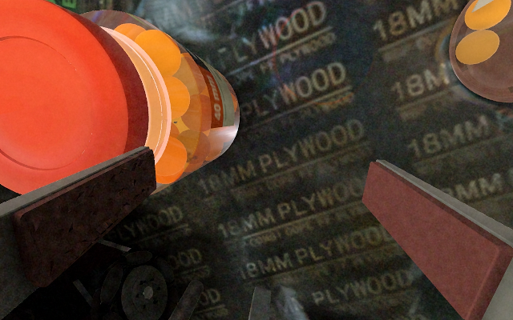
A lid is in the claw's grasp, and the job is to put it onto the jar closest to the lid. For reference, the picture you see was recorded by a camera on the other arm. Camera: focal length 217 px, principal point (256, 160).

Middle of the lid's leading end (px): (62, 108)
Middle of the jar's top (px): (74, 110)
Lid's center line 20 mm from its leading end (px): (32, 107)
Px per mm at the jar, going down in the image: 1.4
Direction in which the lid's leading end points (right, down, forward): [0.06, -0.23, 0.97]
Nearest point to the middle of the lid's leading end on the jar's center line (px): (64, 110)
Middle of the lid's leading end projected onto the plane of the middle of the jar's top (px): (72, 108)

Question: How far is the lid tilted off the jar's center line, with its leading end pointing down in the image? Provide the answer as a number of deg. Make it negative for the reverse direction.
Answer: -2

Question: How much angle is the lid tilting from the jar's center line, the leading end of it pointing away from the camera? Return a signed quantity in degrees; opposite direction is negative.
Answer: 4

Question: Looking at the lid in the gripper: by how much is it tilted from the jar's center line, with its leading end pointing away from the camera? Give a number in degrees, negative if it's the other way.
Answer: 4

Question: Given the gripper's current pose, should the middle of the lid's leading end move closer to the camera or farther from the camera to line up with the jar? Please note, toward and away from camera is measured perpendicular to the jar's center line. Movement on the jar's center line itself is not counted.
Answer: Closer

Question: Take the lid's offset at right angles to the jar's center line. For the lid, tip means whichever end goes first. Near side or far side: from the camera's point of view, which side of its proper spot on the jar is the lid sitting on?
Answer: Far side
